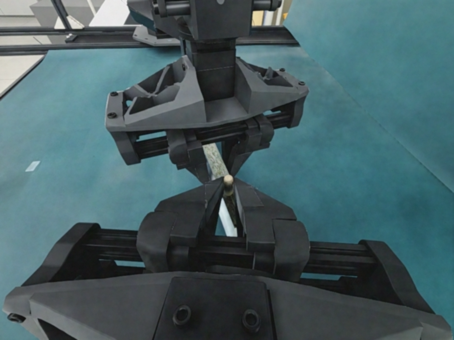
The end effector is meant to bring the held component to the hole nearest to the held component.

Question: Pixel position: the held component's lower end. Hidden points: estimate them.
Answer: (228, 193)
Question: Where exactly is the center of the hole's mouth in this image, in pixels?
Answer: (228, 192)
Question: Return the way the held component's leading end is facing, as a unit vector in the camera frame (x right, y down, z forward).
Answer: [-0.01, 0.63, 0.78]
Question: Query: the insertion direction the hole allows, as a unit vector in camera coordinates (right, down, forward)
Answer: [-0.03, 0.63, 0.78]
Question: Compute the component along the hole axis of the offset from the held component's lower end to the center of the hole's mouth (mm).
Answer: 2.1 mm
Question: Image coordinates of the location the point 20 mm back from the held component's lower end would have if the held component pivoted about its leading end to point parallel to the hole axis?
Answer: (229, 180)
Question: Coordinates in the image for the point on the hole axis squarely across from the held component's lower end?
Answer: (229, 191)
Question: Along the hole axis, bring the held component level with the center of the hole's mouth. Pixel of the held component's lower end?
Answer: (228, 194)
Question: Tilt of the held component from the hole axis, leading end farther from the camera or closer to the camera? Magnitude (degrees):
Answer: 0°
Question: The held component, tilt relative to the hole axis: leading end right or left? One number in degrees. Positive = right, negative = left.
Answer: +1
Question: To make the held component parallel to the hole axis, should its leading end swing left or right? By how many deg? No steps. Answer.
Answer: Left, 1°
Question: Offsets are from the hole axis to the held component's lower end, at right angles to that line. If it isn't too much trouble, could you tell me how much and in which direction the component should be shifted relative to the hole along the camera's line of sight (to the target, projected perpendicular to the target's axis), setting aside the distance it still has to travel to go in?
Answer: 2.3 mm away from the camera
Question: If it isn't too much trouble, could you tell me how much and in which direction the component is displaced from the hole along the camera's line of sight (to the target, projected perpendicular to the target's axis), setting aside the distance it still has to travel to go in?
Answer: 2.3 mm toward the camera
